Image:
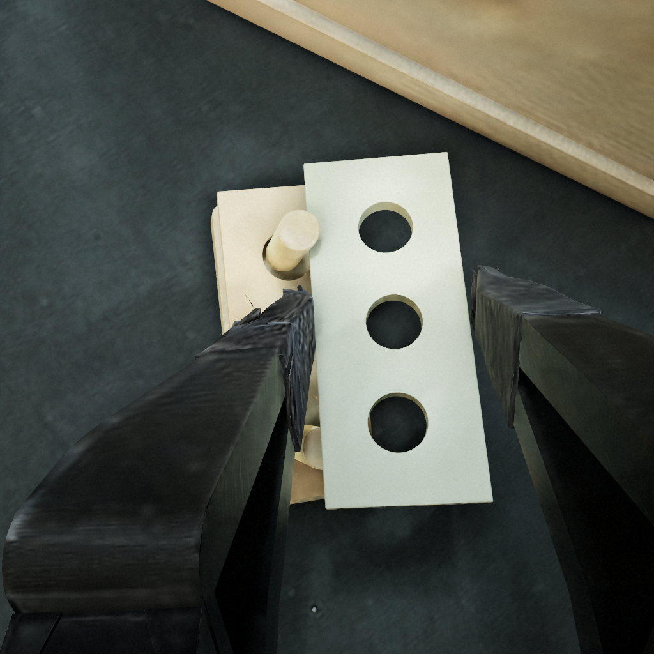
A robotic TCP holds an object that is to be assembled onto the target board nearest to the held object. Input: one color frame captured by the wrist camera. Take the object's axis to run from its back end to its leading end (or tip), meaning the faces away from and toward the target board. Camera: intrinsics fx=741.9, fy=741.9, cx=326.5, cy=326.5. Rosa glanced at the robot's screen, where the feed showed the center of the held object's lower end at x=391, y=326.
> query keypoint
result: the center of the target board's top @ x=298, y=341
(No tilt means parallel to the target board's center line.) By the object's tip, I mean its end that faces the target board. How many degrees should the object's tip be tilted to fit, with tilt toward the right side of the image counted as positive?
-14°
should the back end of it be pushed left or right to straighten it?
right
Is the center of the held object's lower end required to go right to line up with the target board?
No
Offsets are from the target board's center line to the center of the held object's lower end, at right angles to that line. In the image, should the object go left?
Yes
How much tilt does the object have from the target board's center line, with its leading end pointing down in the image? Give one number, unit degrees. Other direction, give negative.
+11
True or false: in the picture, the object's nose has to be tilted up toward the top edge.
True
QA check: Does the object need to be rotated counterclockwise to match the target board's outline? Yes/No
Yes
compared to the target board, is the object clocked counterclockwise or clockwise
clockwise
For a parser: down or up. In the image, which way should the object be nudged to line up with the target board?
down
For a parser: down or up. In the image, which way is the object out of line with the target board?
up
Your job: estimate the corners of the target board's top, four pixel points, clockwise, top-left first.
x=215, y=188, x=347, y=181, x=379, y=490, x=246, y=509
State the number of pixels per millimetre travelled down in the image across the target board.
4.5
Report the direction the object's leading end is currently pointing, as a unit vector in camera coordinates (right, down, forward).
[0.05, 0.27, 0.96]
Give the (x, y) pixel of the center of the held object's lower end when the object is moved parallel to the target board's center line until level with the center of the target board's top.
x=365, y=333
